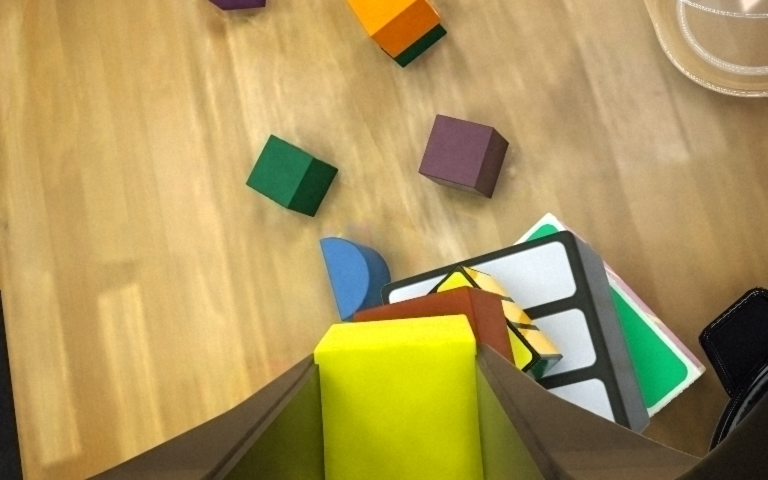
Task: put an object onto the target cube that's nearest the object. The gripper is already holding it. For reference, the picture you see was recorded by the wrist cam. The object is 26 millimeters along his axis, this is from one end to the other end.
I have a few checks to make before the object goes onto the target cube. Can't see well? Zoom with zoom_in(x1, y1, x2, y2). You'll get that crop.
zoom_in(260, 170, 570, 480)
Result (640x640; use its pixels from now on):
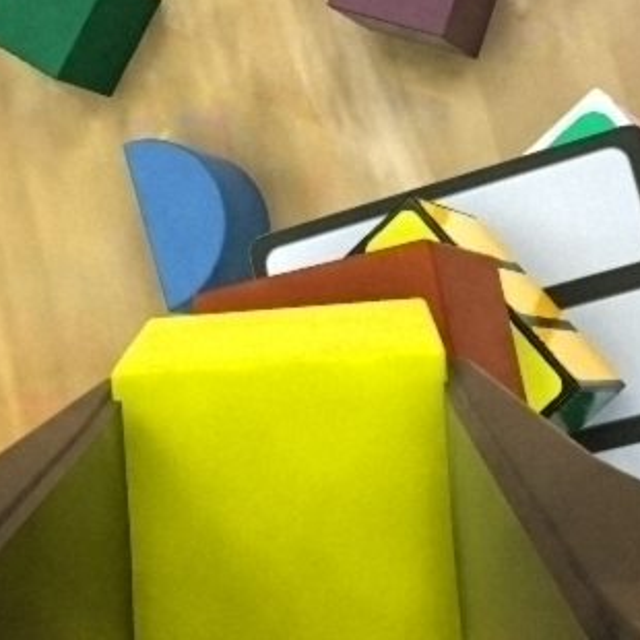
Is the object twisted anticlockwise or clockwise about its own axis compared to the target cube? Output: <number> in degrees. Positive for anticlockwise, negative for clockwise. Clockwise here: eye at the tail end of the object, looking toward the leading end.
-9.2
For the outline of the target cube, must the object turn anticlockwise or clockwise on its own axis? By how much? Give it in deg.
9.2° anticlockwise
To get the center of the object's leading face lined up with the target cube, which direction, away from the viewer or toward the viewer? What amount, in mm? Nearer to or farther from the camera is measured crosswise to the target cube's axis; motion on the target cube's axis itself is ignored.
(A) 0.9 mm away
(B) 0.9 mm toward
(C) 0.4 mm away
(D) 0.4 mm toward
B
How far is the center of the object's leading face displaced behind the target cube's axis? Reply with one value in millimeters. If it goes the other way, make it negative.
0.9
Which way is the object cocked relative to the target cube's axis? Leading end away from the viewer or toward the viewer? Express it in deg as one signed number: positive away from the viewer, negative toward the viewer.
19.4
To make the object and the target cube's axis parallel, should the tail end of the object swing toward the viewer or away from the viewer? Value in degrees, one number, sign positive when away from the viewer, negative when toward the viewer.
19.4
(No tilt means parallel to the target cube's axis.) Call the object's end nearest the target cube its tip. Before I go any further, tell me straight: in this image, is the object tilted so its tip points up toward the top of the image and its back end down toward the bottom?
Yes
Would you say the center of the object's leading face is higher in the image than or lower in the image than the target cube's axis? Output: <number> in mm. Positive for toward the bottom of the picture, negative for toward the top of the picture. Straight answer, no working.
4.3
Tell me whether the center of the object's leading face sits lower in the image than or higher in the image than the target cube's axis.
lower
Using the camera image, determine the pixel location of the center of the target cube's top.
(330,396)
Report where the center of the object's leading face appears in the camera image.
(297,445)
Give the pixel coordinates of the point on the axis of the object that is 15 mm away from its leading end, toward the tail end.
(293,487)
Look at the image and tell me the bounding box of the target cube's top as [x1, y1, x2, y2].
[187, 234, 486, 554]
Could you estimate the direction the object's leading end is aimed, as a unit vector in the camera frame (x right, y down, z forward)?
[0.05, -0.05, 1.00]
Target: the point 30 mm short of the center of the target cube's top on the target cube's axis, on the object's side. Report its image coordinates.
(198,400)
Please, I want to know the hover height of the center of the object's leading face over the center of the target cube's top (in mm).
7.2
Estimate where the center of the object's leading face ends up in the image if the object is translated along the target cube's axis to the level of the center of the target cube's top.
(324,442)
